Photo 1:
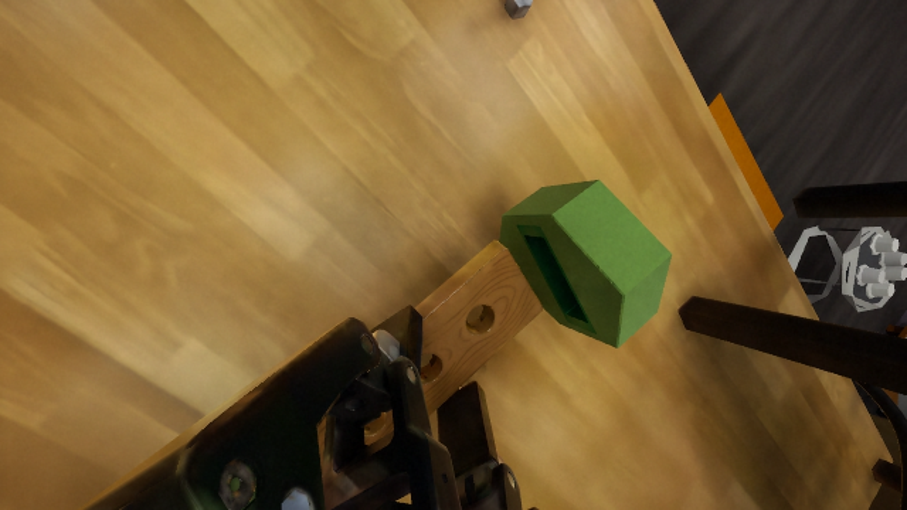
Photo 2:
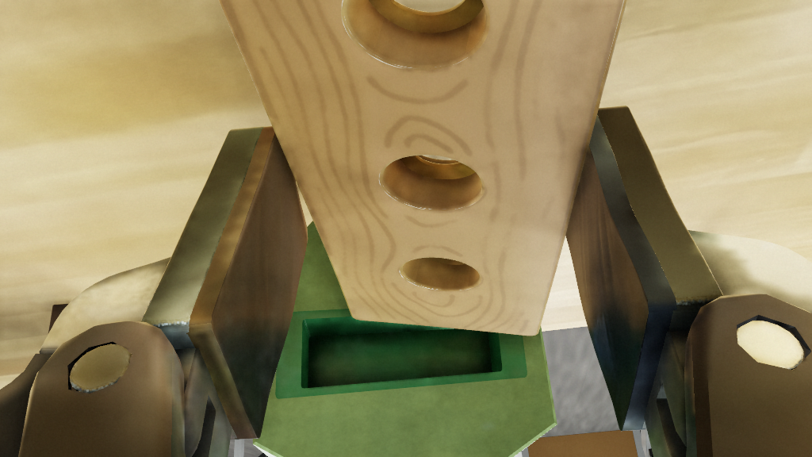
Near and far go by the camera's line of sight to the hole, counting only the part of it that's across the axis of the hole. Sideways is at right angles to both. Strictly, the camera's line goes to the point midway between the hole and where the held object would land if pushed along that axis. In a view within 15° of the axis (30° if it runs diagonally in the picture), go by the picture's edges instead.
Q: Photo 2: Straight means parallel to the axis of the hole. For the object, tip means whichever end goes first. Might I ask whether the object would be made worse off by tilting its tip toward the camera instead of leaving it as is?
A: Yes
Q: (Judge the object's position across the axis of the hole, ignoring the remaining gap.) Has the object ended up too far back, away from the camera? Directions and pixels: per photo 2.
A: Yes
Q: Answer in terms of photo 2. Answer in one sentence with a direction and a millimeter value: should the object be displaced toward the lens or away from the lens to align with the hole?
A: It should be displaced 7 mm toward the lens.
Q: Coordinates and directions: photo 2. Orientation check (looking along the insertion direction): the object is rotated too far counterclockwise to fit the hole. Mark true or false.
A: False
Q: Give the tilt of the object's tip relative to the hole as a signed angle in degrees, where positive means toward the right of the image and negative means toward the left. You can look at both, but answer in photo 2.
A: +7°
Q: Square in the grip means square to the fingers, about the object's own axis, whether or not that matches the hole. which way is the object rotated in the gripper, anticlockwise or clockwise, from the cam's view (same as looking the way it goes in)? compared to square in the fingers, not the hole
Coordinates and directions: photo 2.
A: clockwise
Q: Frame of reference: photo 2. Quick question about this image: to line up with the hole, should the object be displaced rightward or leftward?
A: It should be displaced leftward.
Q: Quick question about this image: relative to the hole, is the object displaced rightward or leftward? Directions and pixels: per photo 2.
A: It's displaced rightward.
